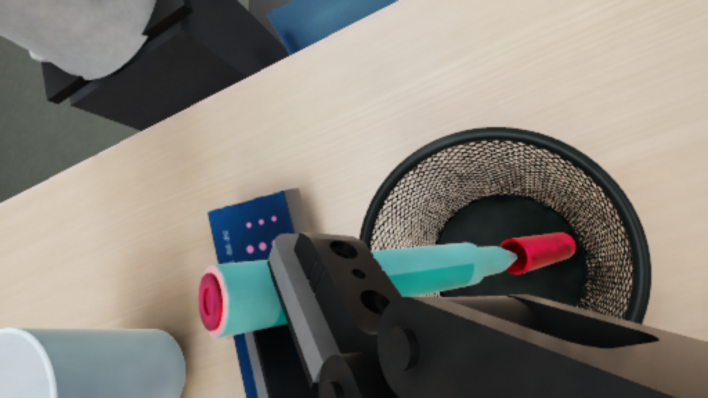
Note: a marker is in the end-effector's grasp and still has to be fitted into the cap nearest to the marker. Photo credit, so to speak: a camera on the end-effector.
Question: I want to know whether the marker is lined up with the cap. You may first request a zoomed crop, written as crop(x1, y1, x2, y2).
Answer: crop(440, 180, 580, 320)
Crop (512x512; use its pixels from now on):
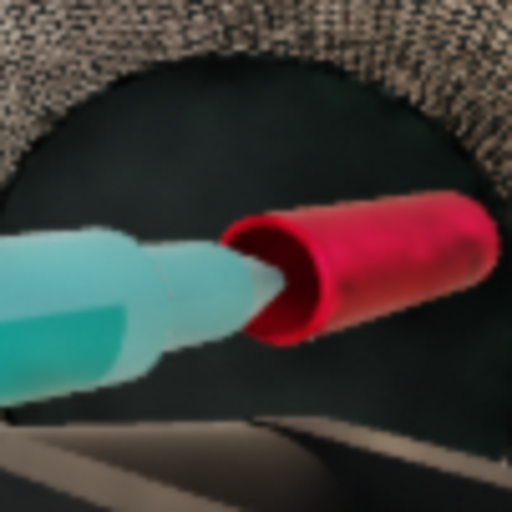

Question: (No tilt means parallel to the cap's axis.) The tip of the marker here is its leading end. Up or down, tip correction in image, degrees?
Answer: Up 2°

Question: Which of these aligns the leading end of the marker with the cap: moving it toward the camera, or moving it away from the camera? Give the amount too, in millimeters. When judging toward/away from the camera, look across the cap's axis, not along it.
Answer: away, 5 mm

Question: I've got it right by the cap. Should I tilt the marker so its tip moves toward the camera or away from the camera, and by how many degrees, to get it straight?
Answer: Tip toward the camera, 7°

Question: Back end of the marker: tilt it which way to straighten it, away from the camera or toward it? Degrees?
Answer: Away from the camera, 7°
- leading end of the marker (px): (273, 280)
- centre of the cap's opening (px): (268, 280)
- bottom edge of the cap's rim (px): (285, 334)
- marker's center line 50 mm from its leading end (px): (17, 317)
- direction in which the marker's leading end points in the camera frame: [0.76, 0.02, 0.65]
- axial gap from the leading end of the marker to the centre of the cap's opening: 6 mm
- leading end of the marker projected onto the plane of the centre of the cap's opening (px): (302, 274)
